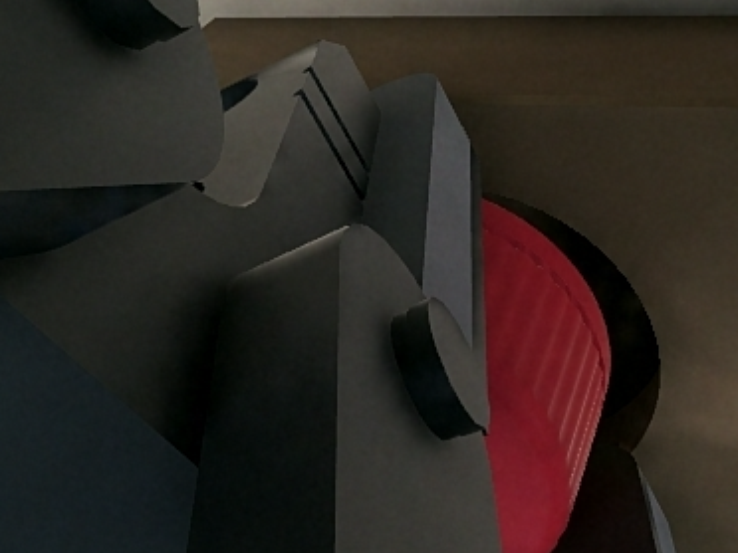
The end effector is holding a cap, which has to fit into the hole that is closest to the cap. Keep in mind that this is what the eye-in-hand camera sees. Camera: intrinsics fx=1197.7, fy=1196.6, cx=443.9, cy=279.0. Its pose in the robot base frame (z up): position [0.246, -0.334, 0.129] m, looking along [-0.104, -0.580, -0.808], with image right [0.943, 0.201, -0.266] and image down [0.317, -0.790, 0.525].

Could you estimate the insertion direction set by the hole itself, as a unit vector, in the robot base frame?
[0.00, 0.00, -1.00]

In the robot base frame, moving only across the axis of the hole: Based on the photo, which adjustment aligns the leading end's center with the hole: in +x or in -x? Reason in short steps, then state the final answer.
Move right ≈ 3.6 mm, along [0.99, -0.13, 0.00]
Move away from the camera ≈ 3.8 mm, along [-0.13, -0.99, 0.00]
x: 3.6 × 0.99 + 3.8 × -0.13 = 3.1 mm
Answer: +x

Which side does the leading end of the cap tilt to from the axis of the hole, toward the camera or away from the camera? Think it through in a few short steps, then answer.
Leading end at [427, 338]
10 mm back along its center line: [389, 420]
If it were straight, that would be at [389, 415]
The difference has a component of 4.9 px away from the camera
At about 10.06 px/mm, that's 4.9 / 10.06 = 0.5 mm
Its tail end leans asin(0.5 / 10) = 3° that way, so its leading end points toward the camera
Answer: toward

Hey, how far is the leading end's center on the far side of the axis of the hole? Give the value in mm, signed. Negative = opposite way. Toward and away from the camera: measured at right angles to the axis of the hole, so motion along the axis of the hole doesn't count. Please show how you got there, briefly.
Leading end at [427, 338], hole at [467, 357]
Gap along the axis ≈ 4.5 mm
Pushed straight in, it lands at [442, 307]
Its miss has a component of 35.4 px toward the camera
Scale that way ≈ 9.41 px/mm
Offset = 35.4 / 9.41 = 3.8 mm
Answer: -3.8

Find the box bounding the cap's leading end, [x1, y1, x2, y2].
[254, 177, 610, 473]

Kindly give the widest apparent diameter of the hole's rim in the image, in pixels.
385 px

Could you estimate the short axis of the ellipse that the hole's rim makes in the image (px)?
299 px

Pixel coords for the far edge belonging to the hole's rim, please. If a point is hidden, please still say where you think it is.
[408, 480]

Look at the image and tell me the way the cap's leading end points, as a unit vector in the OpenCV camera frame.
[0.26, -0.57, 0.78]

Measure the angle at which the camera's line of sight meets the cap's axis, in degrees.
42 degrees
